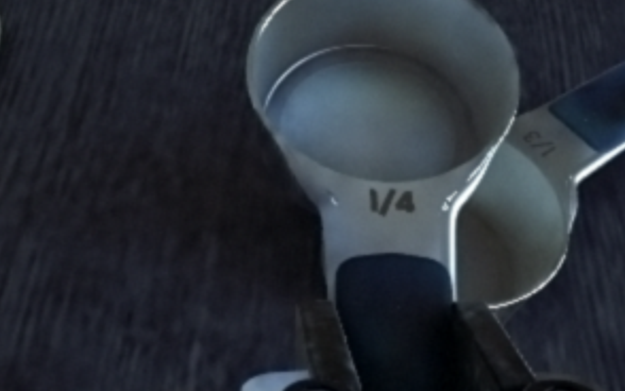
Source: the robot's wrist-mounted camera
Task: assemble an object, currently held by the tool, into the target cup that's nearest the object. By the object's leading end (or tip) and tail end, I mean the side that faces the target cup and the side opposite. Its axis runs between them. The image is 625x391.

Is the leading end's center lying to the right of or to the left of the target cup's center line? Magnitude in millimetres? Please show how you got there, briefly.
Leading end at (367, 134), target cup at (446, 203)
Gap along the axis ≈ 18.4 mm
Pushed straight in, it lands at (353, 182)
Its miss has a component of 94.1 px to the left
Scale that way ≈ 3.81 px/mm
Offset = 94.1 / 3.81 = 24.7 mm
So: left, 24.7 mm

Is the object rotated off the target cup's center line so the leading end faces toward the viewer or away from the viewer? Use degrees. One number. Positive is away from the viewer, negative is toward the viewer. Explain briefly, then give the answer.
Leading end at (367, 134)
20 mm back along its center line: (379, 83)
If it were straight, that would be at (384, 72)
The difference has a component of 10.8 px toward the viewer
At about 3.0 px/mm, that's 10.8 / 3.0 = 3.6 mm
Its tail end leans asin(3.6 / 20) = 10° that way, so its leading end points away from the viewer
So: 10

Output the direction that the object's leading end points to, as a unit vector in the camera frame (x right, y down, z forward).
[-0.02, 0.41, 0.91]

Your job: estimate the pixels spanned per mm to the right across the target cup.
3.8

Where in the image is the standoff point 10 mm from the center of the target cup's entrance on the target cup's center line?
(456, 178)
